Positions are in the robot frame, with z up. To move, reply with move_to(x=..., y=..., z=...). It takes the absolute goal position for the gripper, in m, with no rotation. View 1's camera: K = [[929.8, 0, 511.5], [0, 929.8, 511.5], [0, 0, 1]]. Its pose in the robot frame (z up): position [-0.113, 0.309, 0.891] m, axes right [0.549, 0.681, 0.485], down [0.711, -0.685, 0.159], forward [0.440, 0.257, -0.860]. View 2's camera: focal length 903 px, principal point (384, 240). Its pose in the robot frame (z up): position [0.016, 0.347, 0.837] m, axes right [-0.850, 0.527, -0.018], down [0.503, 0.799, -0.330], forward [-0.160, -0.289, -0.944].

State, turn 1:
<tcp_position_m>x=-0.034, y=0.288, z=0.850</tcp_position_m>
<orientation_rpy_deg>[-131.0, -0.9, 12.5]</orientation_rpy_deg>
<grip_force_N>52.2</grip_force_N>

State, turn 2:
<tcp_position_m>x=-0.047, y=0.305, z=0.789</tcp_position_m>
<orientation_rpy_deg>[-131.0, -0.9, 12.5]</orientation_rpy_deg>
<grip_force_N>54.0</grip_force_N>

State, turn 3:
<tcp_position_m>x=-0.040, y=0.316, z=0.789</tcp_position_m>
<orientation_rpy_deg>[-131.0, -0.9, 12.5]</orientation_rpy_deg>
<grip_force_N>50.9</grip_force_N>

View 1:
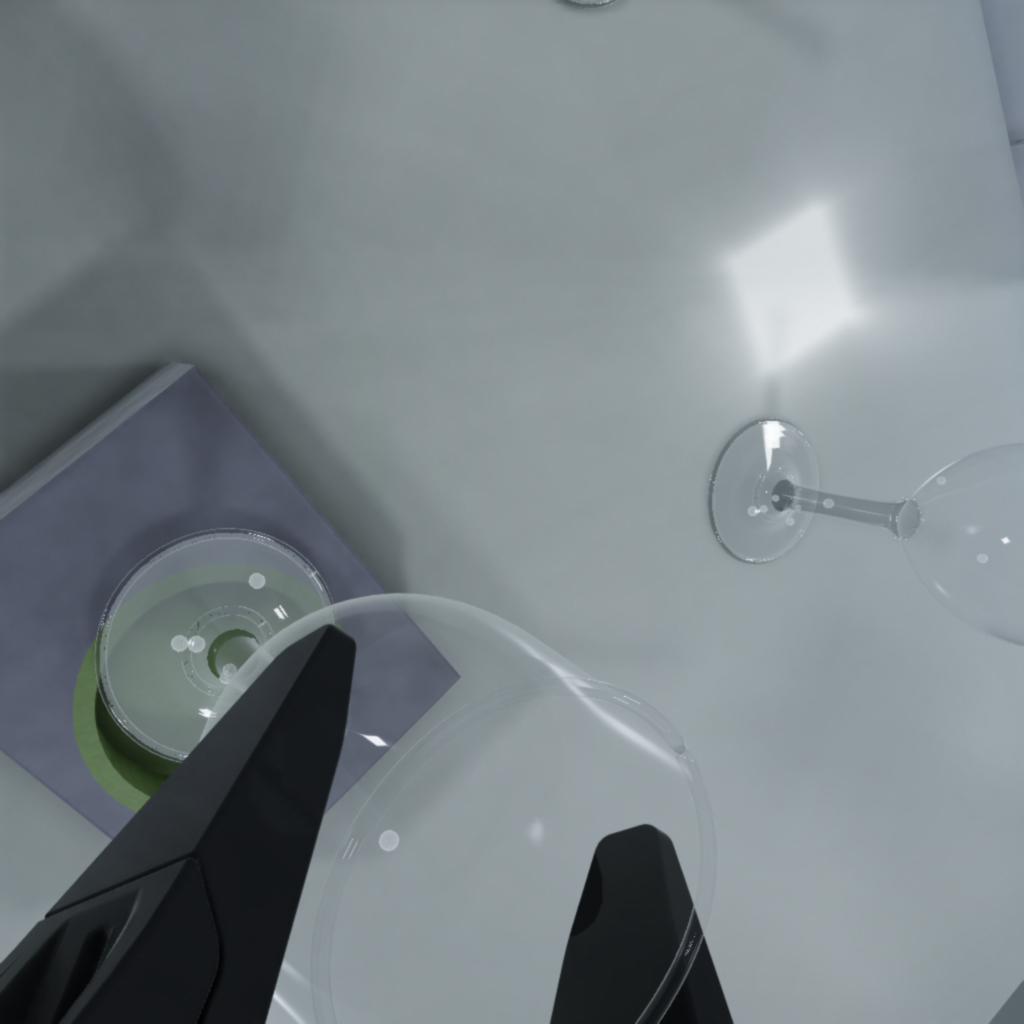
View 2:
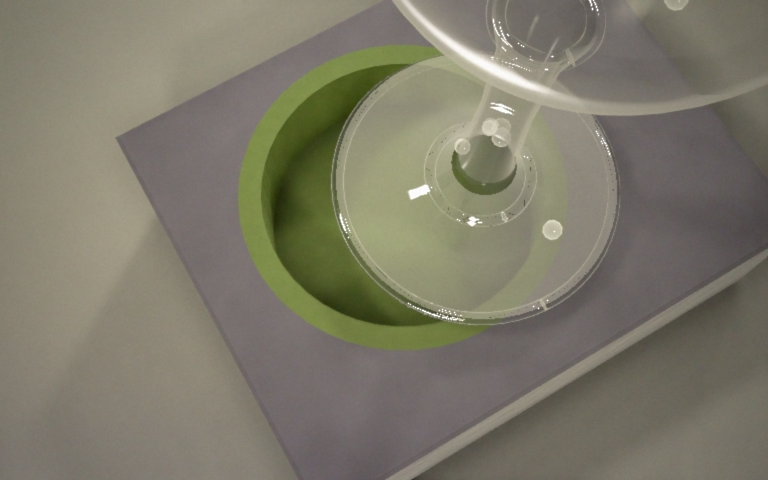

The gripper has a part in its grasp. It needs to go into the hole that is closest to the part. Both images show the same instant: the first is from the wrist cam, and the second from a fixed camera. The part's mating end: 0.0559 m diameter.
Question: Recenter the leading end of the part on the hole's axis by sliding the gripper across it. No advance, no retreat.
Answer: move_to(x=-0.029, y=0.307, z=0.789)
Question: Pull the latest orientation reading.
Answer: [-131.0, -0.9, 12.5]
